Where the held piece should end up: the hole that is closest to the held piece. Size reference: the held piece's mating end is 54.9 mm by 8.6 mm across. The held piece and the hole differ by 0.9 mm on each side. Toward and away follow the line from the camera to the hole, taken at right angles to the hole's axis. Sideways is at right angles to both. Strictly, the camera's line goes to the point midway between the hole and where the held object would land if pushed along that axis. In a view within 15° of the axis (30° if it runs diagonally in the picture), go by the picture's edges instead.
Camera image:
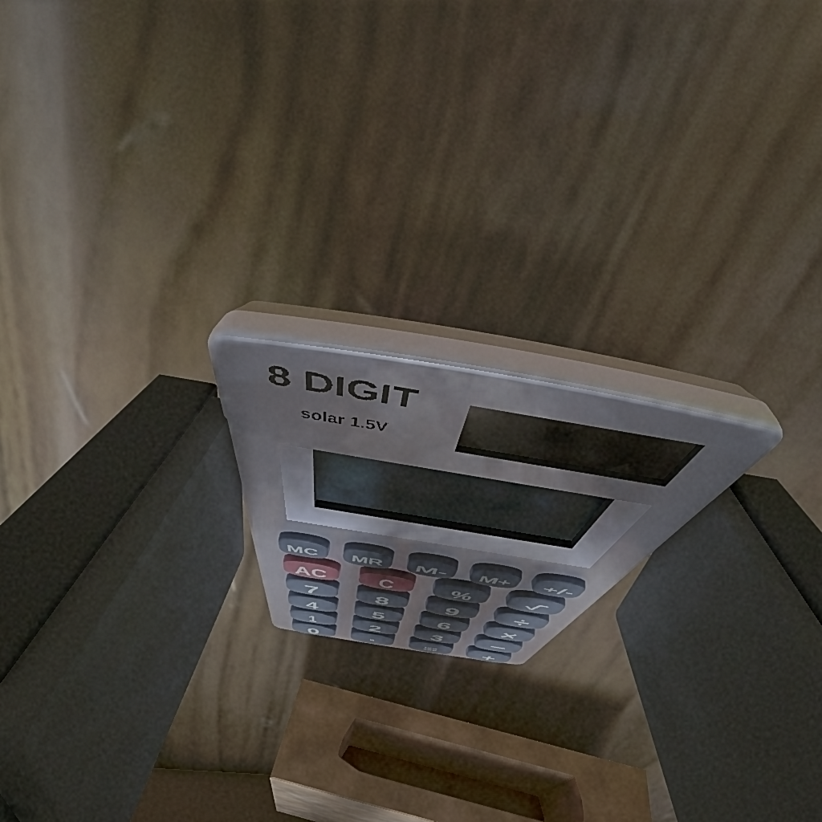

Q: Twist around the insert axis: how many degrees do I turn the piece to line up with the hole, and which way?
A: 6°, clockwise
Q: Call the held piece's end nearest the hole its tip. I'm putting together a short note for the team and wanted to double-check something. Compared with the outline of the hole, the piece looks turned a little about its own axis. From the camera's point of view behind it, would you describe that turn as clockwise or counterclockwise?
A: Counterclockwise
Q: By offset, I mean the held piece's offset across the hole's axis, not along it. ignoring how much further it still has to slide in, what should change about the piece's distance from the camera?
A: make it closer
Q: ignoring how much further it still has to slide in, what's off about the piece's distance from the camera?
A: it's too far
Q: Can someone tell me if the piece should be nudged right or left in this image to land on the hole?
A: It should be nudged right.
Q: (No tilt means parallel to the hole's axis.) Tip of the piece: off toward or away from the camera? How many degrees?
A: Away, 5°
